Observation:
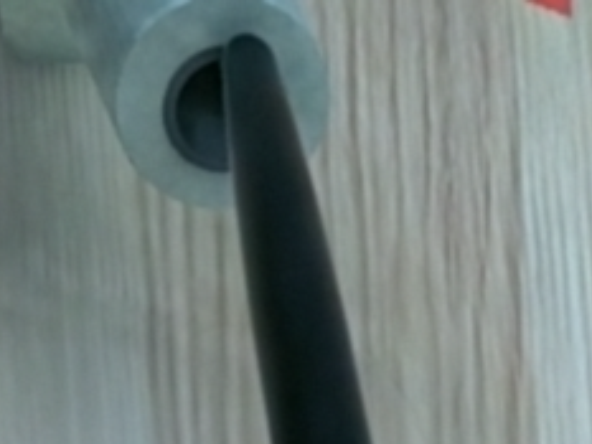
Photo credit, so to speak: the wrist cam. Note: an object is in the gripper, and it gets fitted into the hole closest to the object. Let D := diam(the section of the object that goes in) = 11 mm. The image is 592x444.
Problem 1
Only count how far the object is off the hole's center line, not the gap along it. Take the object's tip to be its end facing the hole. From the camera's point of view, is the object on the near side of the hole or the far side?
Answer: The near side.
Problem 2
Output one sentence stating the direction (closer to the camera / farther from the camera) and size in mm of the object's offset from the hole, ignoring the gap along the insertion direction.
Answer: The object is 6.4 mm closer to the camera.
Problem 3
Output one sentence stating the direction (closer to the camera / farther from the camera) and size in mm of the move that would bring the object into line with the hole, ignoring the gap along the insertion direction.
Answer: Move it 6.4 mm farther from the camera.
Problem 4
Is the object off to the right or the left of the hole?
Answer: It's off to the right.
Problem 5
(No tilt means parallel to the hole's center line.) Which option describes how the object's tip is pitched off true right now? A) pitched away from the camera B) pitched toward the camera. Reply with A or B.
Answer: A
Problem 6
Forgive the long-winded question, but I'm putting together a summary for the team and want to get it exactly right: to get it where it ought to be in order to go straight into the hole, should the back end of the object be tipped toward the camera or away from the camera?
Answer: Away
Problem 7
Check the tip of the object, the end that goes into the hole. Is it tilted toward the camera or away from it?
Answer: Away from it
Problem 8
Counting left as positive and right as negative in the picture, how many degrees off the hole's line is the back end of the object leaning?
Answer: 9°
